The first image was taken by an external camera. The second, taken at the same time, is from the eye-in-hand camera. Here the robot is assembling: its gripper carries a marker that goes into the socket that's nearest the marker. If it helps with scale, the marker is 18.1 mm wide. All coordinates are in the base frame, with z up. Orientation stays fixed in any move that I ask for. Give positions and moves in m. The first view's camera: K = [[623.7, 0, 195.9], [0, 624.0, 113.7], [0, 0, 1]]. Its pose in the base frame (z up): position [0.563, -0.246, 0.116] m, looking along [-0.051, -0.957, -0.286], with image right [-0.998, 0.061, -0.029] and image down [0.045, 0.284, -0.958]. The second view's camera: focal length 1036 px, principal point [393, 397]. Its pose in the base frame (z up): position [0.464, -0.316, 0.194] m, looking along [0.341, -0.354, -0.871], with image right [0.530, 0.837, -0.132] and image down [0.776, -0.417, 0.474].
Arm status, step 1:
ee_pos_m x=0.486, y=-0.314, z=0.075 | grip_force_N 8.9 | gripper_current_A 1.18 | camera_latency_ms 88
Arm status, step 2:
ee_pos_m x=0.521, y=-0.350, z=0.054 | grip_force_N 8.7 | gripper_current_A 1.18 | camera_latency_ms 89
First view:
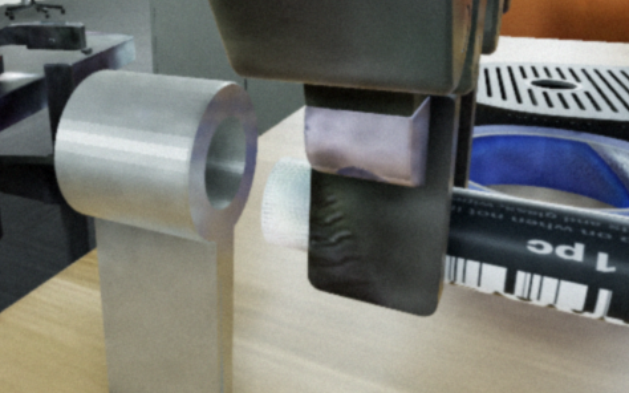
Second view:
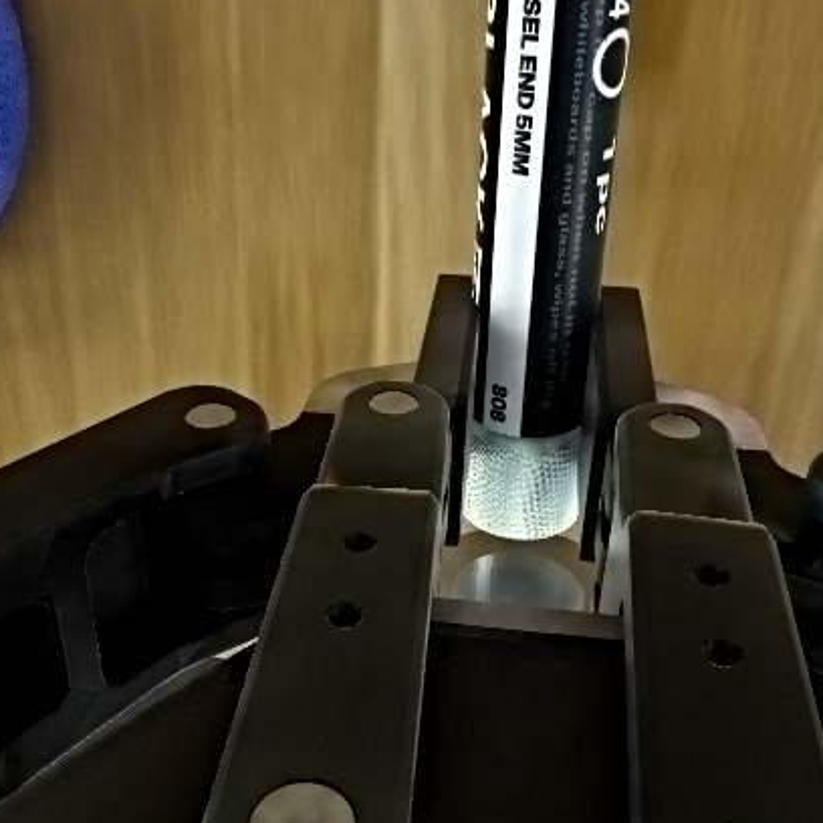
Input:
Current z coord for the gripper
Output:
0.054
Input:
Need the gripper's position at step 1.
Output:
x=0.486, y=-0.314, z=0.075
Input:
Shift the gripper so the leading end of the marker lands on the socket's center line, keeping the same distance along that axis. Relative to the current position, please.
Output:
x=0.000, y=0.001, z=0.007
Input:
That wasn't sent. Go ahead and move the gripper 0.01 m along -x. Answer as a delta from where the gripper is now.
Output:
x=-0.010, y=0.000, z=0.000
